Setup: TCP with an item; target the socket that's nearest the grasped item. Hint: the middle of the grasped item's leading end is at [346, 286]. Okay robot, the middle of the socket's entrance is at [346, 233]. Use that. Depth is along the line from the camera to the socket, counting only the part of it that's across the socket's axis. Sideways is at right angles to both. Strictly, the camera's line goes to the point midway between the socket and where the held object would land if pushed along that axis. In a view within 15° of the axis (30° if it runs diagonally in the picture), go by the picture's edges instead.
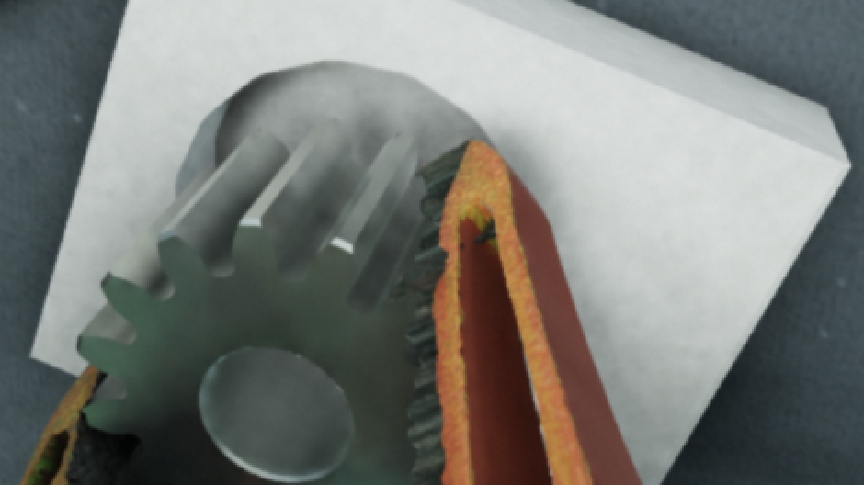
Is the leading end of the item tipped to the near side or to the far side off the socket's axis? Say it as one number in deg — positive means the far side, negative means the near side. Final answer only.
-3
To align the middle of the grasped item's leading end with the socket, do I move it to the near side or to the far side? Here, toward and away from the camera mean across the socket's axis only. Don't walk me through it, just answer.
near side
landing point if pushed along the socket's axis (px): [359, 259]
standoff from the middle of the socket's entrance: 7.1 mm
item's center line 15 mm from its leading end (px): [307, 357]
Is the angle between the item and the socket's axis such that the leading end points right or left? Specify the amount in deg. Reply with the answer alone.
2° right
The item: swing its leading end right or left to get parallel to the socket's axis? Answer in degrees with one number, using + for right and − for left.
-2
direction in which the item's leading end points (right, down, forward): [0.24, -0.41, 0.88]
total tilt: 4°
